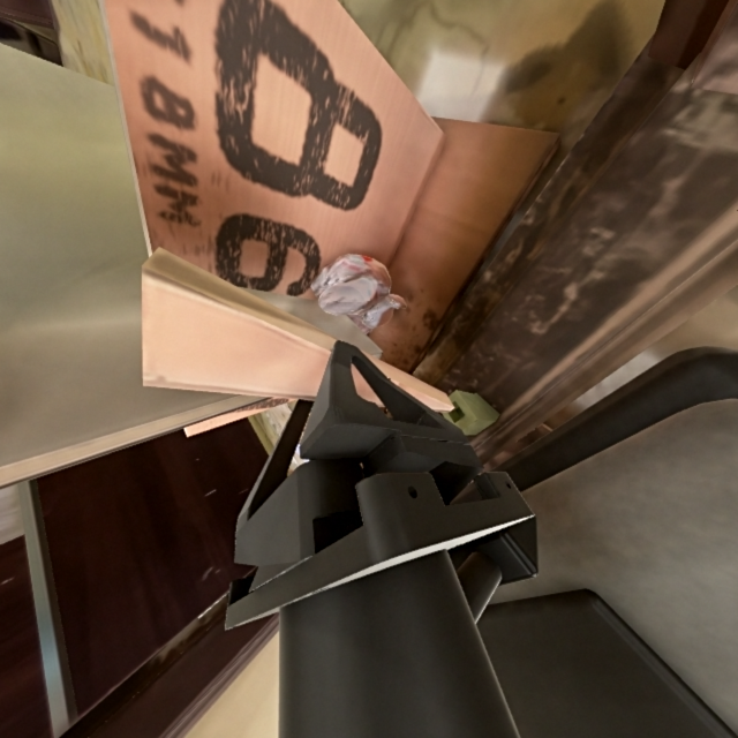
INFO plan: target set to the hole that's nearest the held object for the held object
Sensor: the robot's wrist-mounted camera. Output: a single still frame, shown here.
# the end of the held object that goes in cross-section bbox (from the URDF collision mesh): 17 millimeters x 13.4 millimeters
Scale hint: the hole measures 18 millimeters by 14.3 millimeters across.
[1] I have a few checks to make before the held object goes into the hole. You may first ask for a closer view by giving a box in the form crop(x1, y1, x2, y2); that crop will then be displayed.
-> crop(370, 330, 490, 450)
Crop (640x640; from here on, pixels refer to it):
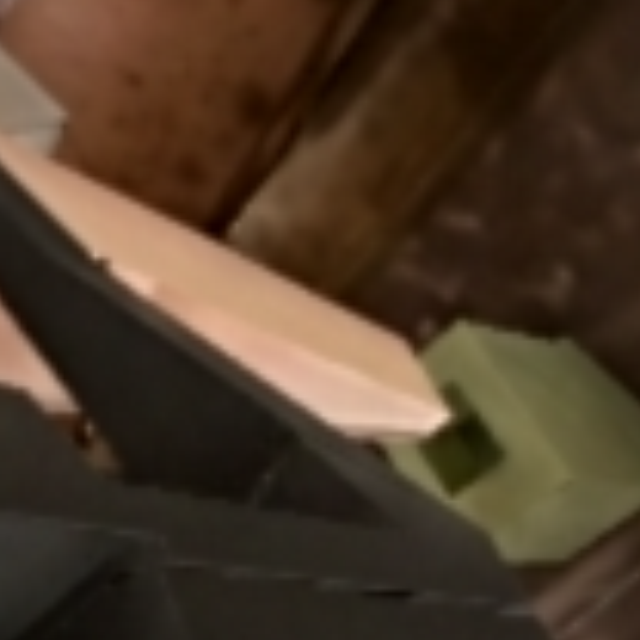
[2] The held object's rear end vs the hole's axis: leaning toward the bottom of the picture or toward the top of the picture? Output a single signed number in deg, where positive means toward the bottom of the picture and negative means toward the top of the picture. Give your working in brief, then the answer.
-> Leading end at (410, 390)
50 mm back along its center line: (228, 343)
If it were straight, that would be at (238, 365)
The difference has a component of 20.3 px toward the top of the picture
At about 6.39 px/mm, that's 20.3 / 6.39 = 3.2 mm
Its rear end leans asin(3.2 / 50) = 4° that way, so its leading end points toward the bottom of the picture
Final answer: -4
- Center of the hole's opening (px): (452, 438)
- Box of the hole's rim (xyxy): [399, 378, 509, 500]
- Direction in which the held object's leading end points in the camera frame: [0.78, 0.24, 0.58]
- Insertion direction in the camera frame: [0.75, 0.18, 0.63]
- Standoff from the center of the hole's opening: 17.2 mm
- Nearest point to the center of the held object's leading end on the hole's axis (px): (403, 433)
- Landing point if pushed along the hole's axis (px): (458, 398)
